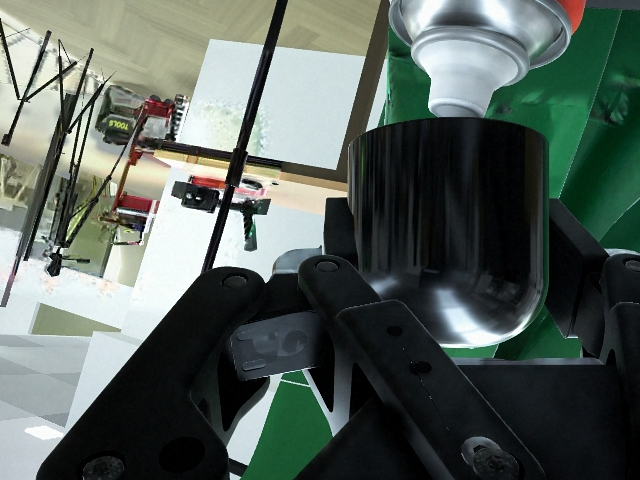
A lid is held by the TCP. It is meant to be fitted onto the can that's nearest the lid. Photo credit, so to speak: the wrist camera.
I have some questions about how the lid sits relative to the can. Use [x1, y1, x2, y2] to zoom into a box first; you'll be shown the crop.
[260, 0, 640, 380]
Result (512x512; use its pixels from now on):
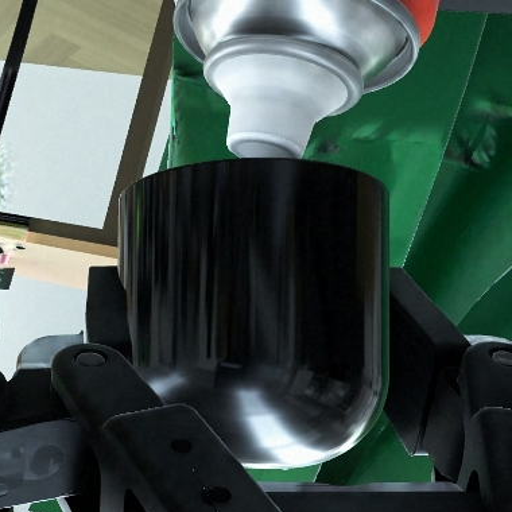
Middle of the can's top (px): (263, 153)
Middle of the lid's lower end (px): (249, 203)
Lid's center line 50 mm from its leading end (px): (247, 451)
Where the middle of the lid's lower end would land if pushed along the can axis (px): (261, 155)
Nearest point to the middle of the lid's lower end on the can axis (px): (251, 201)
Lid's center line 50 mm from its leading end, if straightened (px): (190, 442)
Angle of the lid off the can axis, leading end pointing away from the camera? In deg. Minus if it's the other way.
1
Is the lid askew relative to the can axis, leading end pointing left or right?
Left
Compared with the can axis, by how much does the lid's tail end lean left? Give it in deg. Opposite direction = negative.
-13
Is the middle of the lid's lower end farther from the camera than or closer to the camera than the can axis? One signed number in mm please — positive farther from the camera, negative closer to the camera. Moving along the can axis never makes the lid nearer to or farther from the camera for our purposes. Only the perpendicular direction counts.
1.6
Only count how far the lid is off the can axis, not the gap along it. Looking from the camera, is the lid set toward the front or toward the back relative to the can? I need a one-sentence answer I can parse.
It is set toward the back.
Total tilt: 13°
